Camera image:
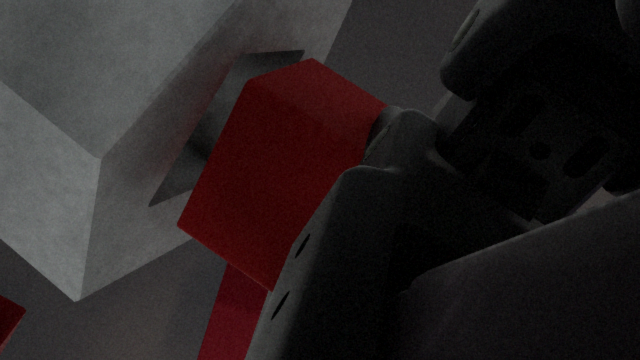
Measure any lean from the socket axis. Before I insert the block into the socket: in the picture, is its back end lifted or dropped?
Lifted

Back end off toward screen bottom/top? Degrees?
Toward screen top, 4°

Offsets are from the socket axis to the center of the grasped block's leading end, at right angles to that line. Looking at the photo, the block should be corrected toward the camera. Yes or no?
No
